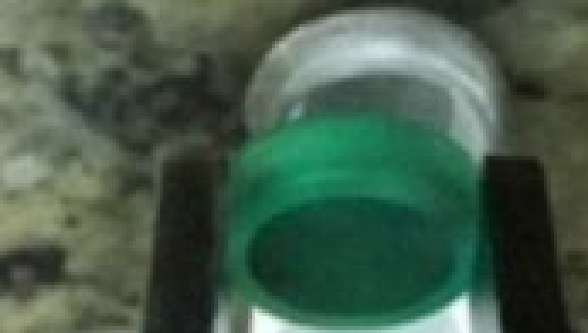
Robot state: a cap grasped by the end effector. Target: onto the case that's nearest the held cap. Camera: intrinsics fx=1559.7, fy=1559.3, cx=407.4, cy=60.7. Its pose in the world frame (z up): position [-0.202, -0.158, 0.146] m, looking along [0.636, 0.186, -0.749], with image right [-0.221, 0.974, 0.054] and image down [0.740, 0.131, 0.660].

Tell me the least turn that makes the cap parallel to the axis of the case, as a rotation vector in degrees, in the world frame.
[0, -7, 0]
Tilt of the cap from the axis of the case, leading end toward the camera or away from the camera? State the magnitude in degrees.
Toward, 6.5°
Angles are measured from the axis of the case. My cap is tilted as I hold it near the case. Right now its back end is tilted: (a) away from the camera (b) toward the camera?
a
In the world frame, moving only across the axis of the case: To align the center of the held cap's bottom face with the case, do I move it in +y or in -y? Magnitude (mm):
+y, 3.3 mm
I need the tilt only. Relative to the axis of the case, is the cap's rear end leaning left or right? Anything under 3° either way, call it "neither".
neither
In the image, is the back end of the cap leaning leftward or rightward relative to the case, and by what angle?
Leftward, 1.7°
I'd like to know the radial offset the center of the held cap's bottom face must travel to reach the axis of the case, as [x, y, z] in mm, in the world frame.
[-1.9, 3.3, 0.0]
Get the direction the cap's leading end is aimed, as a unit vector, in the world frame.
[-0.12, 0.00, -0.99]
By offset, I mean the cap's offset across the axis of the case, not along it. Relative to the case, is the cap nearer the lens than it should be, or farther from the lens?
Farther
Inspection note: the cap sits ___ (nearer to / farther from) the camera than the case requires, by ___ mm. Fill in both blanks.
Farther from, 1.1 mm
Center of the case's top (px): (380, 151)
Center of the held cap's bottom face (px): (351, 195)
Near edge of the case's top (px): (377, 65)
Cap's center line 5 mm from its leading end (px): (351, 230)
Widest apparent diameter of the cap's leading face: 267 px
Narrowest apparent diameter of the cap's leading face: 162 px
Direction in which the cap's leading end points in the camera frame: [-0.03, -0.74, 0.67]
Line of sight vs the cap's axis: 52.8°
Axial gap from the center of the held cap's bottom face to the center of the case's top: 5.9 mm
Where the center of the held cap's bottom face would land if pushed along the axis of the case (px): (350, 159)
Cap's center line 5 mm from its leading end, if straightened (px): (352, 227)
